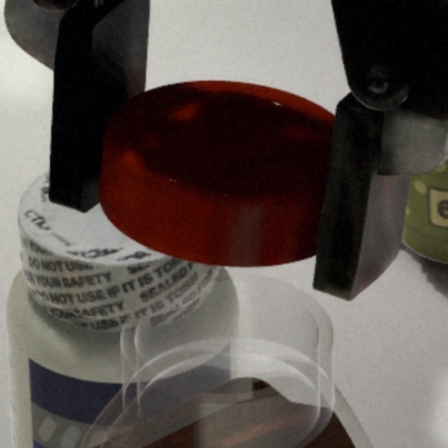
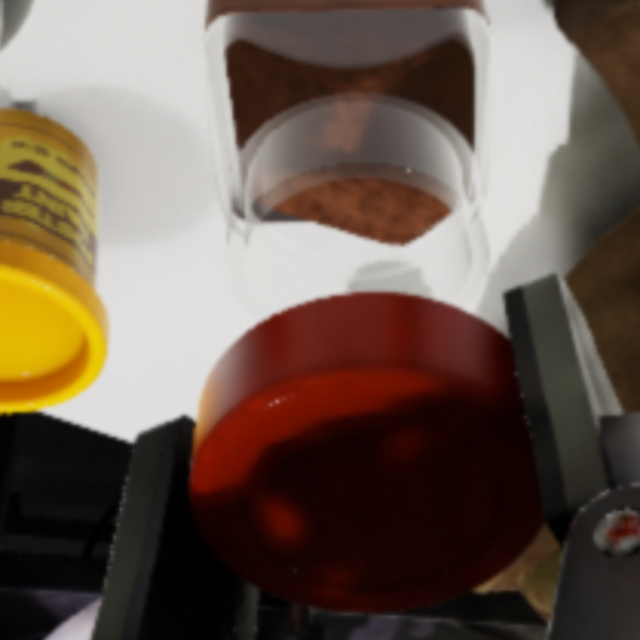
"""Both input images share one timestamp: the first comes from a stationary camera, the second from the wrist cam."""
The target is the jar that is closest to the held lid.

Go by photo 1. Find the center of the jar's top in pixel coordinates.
(227, 335)
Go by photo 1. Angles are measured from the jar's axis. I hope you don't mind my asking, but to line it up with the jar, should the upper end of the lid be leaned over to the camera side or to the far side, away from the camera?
Camera side
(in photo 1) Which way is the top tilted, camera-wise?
Away from the camera.
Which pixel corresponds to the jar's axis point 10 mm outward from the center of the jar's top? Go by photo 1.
(225, 290)
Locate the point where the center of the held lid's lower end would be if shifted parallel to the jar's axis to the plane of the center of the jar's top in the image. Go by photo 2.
(362, 265)
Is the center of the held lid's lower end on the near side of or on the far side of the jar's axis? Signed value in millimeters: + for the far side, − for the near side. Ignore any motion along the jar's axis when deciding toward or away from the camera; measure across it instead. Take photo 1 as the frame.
-0.3
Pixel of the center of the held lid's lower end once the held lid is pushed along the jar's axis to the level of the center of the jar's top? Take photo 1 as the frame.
(229, 335)
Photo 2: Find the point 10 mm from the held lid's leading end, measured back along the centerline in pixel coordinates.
(374, 484)
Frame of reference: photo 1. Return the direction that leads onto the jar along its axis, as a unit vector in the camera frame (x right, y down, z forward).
[0.02, 0.80, 0.60]
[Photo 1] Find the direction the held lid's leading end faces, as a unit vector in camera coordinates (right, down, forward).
[-0.09, 0.87, 0.49]
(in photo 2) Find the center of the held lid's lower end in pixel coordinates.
(372, 426)
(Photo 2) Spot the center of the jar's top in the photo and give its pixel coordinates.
(359, 265)
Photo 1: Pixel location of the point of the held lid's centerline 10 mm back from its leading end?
(230, 155)
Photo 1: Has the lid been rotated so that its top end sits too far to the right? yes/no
yes
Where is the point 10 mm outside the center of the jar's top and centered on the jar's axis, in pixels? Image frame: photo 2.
(362, 318)
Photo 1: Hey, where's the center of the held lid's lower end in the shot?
(225, 205)
